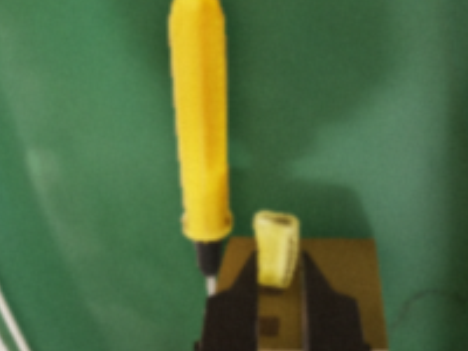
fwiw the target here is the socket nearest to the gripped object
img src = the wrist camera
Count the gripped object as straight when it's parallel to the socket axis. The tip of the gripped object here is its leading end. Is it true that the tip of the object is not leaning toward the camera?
Yes
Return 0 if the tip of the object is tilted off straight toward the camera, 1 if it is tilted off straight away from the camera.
1
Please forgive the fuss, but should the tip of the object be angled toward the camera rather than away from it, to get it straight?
Yes
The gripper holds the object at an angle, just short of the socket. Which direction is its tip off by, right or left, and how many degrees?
Left, 5 degrees
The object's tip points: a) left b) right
a
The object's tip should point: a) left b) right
b
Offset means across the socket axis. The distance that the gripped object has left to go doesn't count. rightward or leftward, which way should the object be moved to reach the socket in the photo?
leftward
